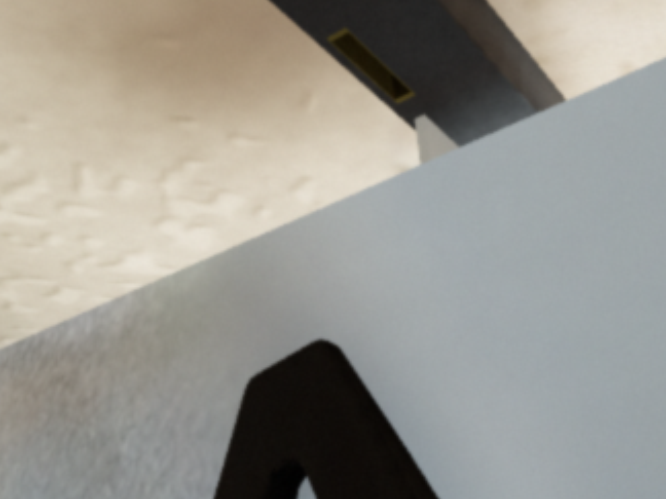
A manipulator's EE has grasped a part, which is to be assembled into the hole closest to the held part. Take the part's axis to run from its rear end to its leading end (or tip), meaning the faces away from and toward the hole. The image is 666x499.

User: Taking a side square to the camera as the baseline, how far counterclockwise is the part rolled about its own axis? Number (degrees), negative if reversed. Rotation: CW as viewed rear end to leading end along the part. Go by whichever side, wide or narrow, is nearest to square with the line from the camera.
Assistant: 25
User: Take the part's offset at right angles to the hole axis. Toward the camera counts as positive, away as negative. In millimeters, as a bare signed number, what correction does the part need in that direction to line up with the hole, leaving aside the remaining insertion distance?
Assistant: 15.6
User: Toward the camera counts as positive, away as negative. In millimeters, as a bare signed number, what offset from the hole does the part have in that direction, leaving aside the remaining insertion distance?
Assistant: -15.6
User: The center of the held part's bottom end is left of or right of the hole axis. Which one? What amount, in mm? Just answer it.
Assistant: right, 14.1 mm
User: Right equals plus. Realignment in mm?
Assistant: -14.1 mm
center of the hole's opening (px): (373, 67)
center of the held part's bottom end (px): (446, 141)
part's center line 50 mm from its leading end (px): (483, 352)
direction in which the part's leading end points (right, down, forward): [-0.03, -0.76, 0.65]
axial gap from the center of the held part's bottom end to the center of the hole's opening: 12.6 mm
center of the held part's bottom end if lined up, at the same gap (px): (378, 109)
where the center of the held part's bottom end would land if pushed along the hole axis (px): (438, 100)
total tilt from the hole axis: 1°
